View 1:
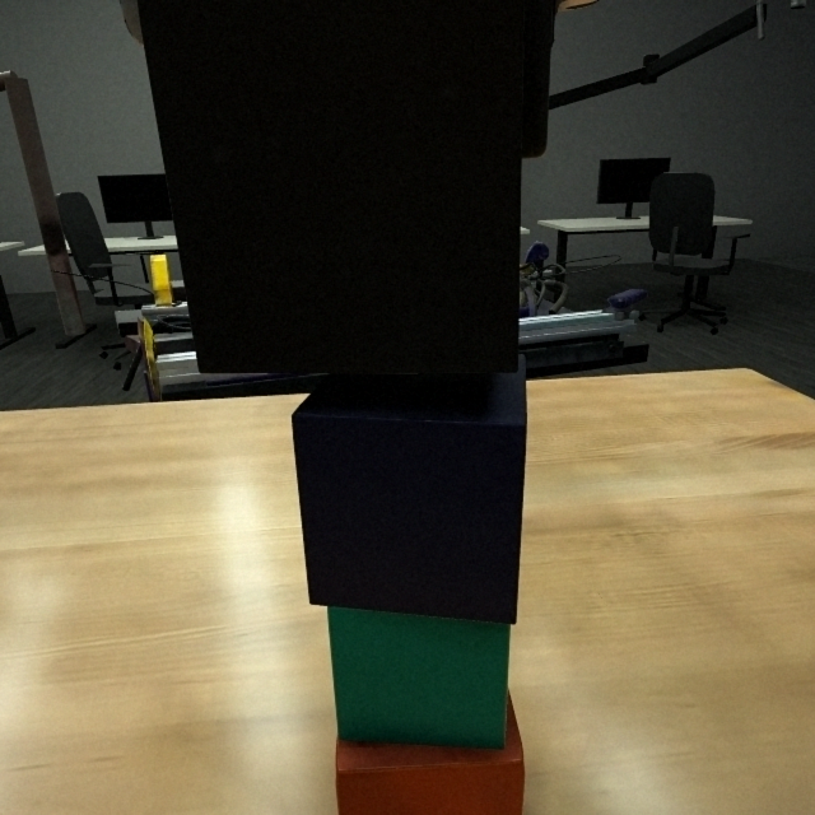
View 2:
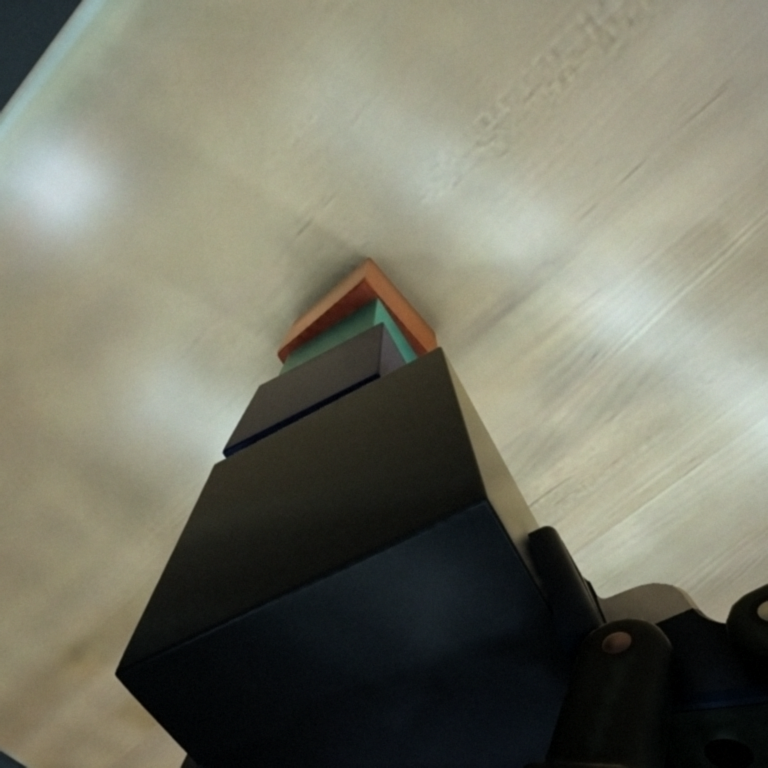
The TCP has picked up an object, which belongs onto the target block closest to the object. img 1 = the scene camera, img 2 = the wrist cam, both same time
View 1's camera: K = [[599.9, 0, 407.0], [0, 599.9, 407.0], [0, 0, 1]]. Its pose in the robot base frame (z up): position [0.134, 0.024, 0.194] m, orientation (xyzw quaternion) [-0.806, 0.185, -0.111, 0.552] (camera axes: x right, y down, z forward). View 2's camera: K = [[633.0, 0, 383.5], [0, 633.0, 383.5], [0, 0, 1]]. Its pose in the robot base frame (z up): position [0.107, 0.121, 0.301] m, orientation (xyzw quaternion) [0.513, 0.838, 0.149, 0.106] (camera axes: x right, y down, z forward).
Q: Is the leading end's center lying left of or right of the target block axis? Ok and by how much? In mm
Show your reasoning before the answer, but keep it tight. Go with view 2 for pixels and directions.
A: Leading end at x=386, y=504, target block at x=343, y=485
Gap along the axis ≈ 8.7 mm
Pushed straight on, it lands at x=387, y=487
Its miss has a component of 44.0 px right
Scale that way ≈ 3.59 px/mm
Offset = 44.0 / 3.59 = 12.3 mm
Answer: 12.3 mm right
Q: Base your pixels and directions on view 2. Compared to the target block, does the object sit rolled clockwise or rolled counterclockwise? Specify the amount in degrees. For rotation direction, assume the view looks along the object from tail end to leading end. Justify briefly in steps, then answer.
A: Across its leading end, its midline runs from x=281, y=555 to x=498, y=450
Matched to the target block, that would run from x=280, y=554 to x=498, y=451
So it's rolled about 0°
Answer: 0 degrees
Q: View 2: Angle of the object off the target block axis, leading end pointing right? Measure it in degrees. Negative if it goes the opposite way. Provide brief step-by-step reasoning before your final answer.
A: Leading end at x=386, y=504
50 mm back along its center line: x=391, y=646
If it were straight, that would be at x=381, y=644
The difference has a component of 11.0 px right
At about 5.2 px/mm, that's 11.0 / 5.2 = 2.1 mm
Its tail end leans asin(2.1 / 50) = 2° that way, so its leading end points left
Answer: -2
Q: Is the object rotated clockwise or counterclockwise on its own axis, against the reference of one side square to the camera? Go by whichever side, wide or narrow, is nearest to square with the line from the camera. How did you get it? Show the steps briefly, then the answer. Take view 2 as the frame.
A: Across its leading end, its midline runs from x=281, y=555 to x=498, y=450
Square to the camera, that would run from x=262, y=509 to x=509, y=499
So it's rolled about 27° counterclockwise
Answer: Counterclockwise
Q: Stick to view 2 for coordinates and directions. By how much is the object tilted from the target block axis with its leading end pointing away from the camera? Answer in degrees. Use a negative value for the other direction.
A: 0
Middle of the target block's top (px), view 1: x=422, y=379
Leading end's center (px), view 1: x=383, y=337
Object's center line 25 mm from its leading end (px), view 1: x=377, y=233
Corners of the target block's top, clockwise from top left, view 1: x=349, y=349, x=526, y=353, x=529, y=424, x=287, y=414
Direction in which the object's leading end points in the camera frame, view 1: [0.05, 0.94, 0.33]
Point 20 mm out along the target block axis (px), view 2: x=336, y=526
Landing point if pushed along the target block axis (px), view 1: x=385, y=370
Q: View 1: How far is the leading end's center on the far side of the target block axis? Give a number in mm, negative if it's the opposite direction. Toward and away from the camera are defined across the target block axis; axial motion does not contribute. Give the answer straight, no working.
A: 8.2
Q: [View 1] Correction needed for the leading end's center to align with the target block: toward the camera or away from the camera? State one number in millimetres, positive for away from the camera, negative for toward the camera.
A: -8.2
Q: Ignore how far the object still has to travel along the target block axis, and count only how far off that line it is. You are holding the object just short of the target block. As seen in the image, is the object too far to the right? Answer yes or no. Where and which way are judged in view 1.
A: No
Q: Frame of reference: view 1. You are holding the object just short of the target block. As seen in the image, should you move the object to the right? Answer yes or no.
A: Yes
